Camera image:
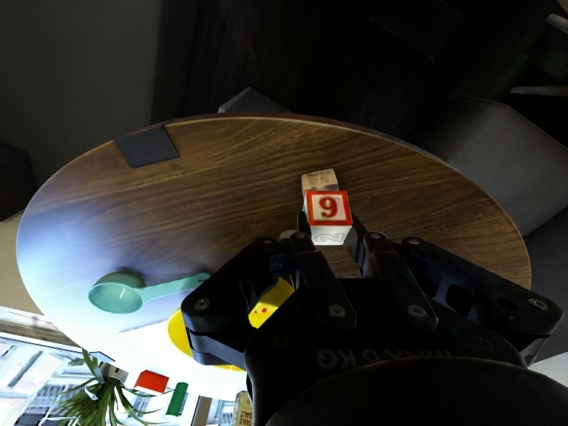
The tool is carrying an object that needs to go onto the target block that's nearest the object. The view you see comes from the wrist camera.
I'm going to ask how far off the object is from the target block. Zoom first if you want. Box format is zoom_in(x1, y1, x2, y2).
zoom_in(250, 130, 370, 250)
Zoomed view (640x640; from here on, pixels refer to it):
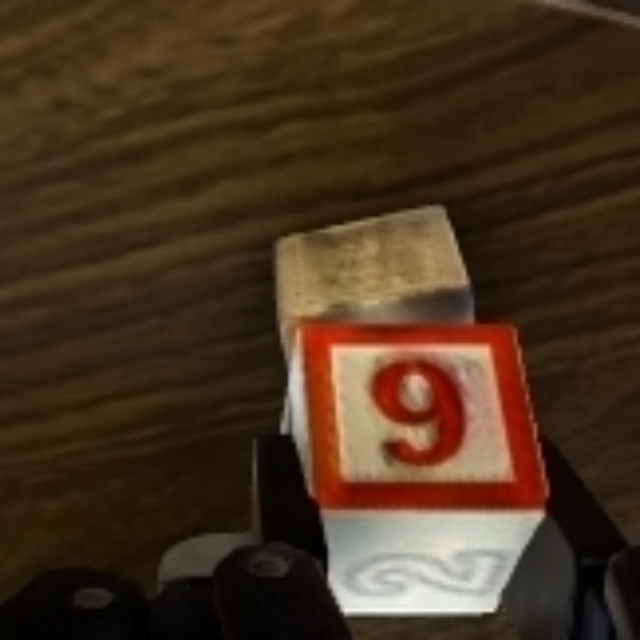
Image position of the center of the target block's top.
x=386, y=383
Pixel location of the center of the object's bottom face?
x=388, y=385
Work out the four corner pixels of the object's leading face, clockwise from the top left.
x=296, y=319, x=515, y=321, x=466, y=442, x=278, y=441
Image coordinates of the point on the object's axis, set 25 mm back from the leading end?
x=405, y=537
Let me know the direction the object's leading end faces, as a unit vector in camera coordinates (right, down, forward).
[0.00, -0.84, 0.54]
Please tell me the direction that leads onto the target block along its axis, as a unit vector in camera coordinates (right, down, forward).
[0.04, -0.59, 0.81]
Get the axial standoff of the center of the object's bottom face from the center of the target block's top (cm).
0.70 cm
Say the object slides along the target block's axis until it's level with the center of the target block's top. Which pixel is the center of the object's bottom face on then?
x=383, y=360
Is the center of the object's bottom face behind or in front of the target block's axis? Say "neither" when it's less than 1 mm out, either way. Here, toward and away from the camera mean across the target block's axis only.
in front
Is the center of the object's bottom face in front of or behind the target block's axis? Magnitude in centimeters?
in front, 0.42 cm
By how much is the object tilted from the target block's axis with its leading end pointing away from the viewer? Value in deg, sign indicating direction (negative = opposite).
-21
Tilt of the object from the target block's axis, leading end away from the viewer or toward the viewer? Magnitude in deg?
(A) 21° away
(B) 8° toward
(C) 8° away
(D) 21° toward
D
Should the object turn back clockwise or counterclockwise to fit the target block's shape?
counterclockwise
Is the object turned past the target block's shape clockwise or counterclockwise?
clockwise
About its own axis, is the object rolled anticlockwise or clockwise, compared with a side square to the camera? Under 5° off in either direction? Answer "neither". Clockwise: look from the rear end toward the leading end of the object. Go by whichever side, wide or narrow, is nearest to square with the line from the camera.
clockwise
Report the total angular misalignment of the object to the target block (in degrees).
21°
